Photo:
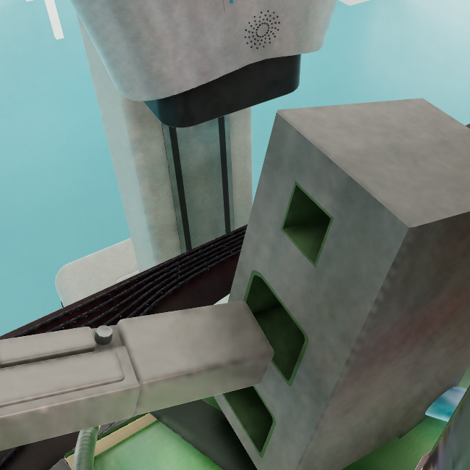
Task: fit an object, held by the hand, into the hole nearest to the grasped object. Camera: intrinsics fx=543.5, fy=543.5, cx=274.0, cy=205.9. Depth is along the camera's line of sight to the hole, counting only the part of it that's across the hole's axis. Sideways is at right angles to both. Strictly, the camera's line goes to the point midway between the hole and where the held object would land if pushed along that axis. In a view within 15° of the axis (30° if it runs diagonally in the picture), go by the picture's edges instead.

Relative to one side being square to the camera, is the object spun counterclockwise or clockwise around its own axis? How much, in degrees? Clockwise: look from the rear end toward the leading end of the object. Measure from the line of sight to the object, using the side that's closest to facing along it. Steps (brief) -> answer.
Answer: Across its leading end, its midline runs from (239, 314) to (270, 369)
Square to the camera, that would run from (247, 304) to (260, 377)
So it's rolled about 36° counterclockwise
=> counterclockwise, 36°

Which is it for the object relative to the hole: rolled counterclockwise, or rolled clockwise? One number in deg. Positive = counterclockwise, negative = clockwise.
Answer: -1

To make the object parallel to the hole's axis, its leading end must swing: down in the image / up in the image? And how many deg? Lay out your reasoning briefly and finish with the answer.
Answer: Leading end at (254, 340)
50 mm back along its center line: (38, 384)
If it were straight, that would be at (44, 417)
The difference has a component of 33.6 px up in the image
At about 5.14 px/mm, that's 33.6 / 5.14 = 6.5 mm
Its rear end leans asin(6.5 / 50) = 7° that way, so its leading end points down in the image
=> up, 7°
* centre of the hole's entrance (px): (271, 325)
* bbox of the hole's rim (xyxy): [241, 270, 307, 382]
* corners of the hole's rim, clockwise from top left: (255, 270), (307, 335), (288, 382), (241, 317)
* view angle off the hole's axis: 59°
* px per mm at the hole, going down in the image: 3.9
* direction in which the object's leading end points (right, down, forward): [0.84, -0.04, 0.54]

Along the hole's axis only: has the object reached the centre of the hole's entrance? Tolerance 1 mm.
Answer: no
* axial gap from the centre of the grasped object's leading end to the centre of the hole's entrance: 7.1 mm
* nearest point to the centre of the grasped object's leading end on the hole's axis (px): (248, 333)
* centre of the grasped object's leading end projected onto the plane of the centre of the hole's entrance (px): (277, 332)
